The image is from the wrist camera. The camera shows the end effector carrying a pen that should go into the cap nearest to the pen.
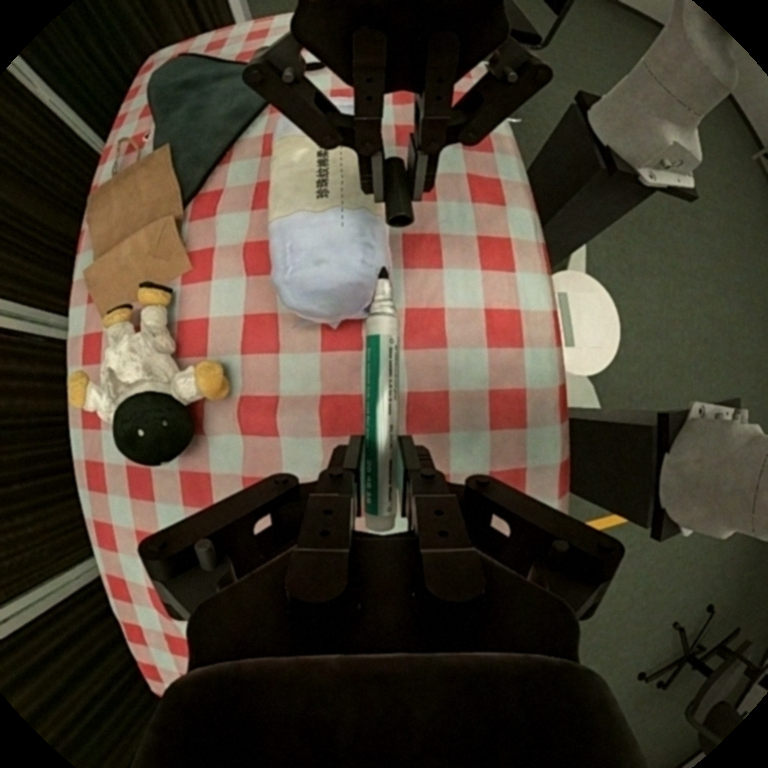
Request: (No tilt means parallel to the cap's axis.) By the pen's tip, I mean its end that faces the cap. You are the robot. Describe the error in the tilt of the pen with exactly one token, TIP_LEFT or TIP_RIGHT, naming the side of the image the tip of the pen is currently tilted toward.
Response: TIP_RIGHT
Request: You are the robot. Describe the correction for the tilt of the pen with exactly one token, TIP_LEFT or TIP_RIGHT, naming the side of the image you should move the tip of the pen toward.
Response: TIP_LEFT
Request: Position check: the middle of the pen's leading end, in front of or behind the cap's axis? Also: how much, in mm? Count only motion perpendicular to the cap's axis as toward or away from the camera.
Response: 14.0 mm in front
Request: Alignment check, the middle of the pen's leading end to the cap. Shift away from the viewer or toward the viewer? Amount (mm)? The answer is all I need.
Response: 14.0 mm away
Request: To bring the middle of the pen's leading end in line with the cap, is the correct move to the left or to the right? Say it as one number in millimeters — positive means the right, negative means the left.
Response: 10.8
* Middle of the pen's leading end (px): (383, 266)
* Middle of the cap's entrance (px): (400, 221)
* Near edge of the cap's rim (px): (399, 215)
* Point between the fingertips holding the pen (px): (380, 460)
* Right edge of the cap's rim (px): (411, 220)
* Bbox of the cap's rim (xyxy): [388, 215, 411, 226]
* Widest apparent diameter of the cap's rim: 23 px
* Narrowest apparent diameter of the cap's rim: 11 px
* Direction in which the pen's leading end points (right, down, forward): [0.01, -1.00, 0.03]
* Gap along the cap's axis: 32.9 mm
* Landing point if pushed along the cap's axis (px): (378, 210)
